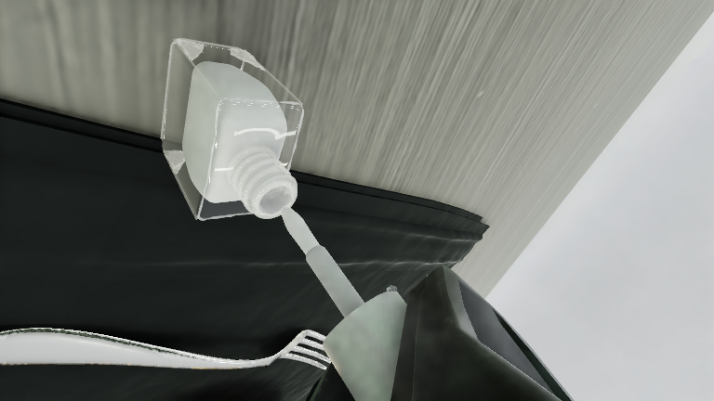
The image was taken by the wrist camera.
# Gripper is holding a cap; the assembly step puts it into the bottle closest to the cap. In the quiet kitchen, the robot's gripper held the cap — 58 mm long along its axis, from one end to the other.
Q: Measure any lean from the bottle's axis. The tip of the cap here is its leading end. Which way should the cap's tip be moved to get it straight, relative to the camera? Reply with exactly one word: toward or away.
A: away
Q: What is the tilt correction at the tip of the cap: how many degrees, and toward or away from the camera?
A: 6° away from the camera
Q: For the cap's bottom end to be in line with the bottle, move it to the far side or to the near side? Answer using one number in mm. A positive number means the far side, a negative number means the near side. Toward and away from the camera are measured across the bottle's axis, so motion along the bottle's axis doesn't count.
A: -0.3
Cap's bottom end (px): [284, 209]
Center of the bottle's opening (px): [276, 201]
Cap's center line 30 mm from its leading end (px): [370, 333]
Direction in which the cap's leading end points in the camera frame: [-0.57, -0.69, 0.44]
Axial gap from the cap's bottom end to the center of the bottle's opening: 2.9 mm
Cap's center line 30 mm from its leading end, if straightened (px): [370, 326]
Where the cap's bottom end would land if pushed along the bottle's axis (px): [278, 200]
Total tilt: 7 deg
